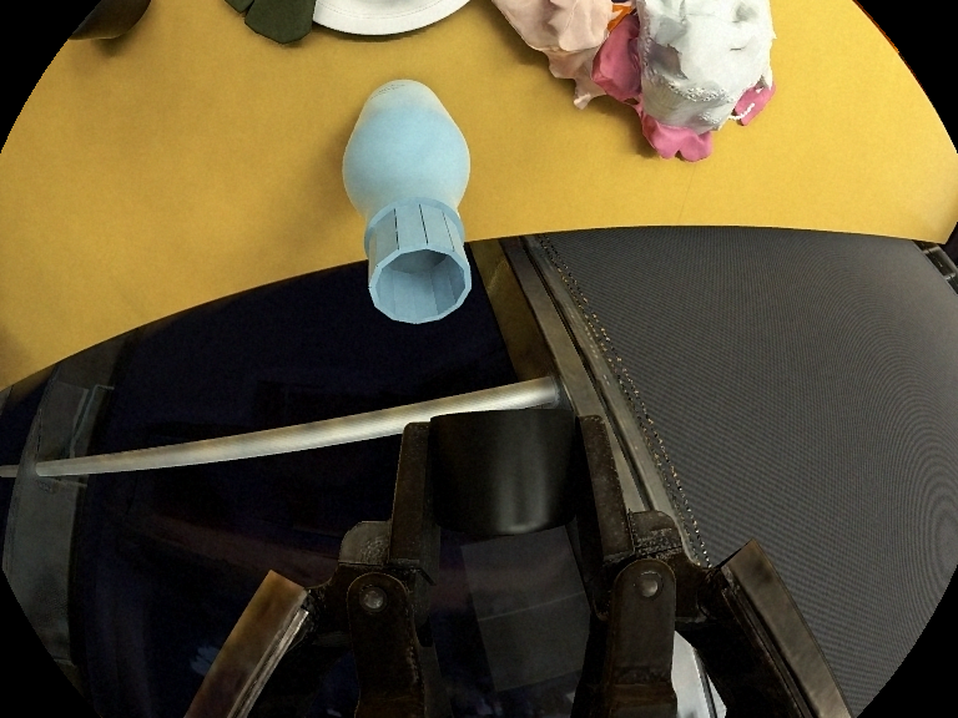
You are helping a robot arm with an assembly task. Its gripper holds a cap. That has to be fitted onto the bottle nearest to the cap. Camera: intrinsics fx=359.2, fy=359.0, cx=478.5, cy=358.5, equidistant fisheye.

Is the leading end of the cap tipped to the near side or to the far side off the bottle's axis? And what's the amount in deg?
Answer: near side, 23°

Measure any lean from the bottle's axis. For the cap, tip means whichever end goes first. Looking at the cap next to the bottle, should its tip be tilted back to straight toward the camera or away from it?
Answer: Its tip should be tilted back away from the camera.

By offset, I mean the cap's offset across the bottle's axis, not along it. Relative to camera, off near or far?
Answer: Far

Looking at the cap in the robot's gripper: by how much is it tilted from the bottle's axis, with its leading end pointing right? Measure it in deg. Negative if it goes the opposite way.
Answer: 12

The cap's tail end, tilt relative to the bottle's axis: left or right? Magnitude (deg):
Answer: left, 12°
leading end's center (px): (502, 416)
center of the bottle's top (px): (421, 287)
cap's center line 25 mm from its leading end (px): (506, 511)
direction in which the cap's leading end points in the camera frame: [-0.04, -0.97, 0.24]
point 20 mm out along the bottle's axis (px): (429, 334)
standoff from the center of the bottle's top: 42.2 mm
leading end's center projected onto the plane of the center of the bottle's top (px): (469, 306)
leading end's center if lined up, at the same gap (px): (442, 405)
